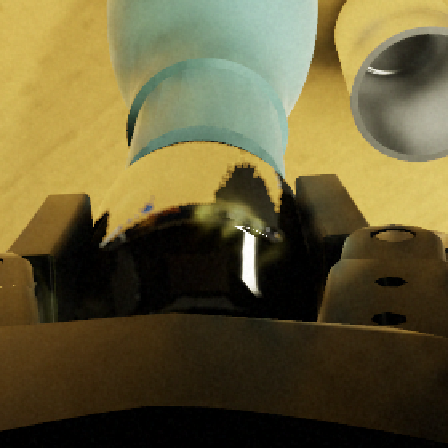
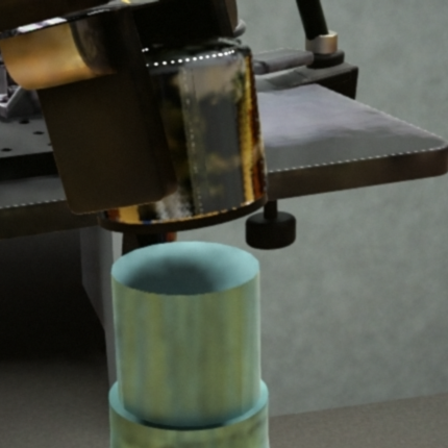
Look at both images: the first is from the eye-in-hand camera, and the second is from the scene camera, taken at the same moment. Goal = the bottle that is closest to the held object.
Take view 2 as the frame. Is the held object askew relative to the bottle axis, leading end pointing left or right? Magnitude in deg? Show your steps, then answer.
Leading end at [183, 210]
30 mm back along its center line: [160, 70]
If it were straight, that would be at [180, 70]
The difference has a component of 19.6 px left
At about 4.9 px/mm, that's 19.6 / 4.9 = 4.0 mm
Its tail end leans asin(4.0 / 30) = 8° that way, so its leading end points right
Final answer: 8° right
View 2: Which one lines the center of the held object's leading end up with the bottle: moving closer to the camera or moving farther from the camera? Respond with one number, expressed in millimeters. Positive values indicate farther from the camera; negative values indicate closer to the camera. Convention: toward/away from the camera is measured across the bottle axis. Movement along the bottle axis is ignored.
0.0
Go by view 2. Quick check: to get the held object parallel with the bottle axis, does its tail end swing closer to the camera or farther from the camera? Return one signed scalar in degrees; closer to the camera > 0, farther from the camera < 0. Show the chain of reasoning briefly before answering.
Leading end at [183, 210]
30 mm back along its center line: [160, 70]
If it were straight, that would be at [180, 70]
The difference has a component of 2.3 px farther from the camera
At about 1.07 px/mm, that's 2.3 / 1.07 = 2.1 mm
Its tail end leans asin(2.1 / 30) = 4° that way, so its leading end points closer to the camera
Final answer: 4
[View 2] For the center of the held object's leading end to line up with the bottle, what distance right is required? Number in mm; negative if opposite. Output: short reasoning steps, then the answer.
Leading end at [183, 210], bottle at [185, 266]
Gap along the axis ≈ 12.6 mm
Pushed straight on, it lands at [184, 266]
Its miss has a component of 1.3 px left
Scale that way ≈ 4.64 px/mm
Offset = 1.3 / 4.64 = 0.3 mm
Final answer: 0.3
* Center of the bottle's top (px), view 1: [203, 202]
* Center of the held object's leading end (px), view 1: [201, 236]
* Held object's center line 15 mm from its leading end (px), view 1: [198, 272]
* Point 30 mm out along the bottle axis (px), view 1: [199, 294]
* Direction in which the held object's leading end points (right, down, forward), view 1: [0.00, -0.31, 0.95]
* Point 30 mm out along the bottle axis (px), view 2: [182, 130]
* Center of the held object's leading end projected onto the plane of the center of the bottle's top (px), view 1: [202, 201]
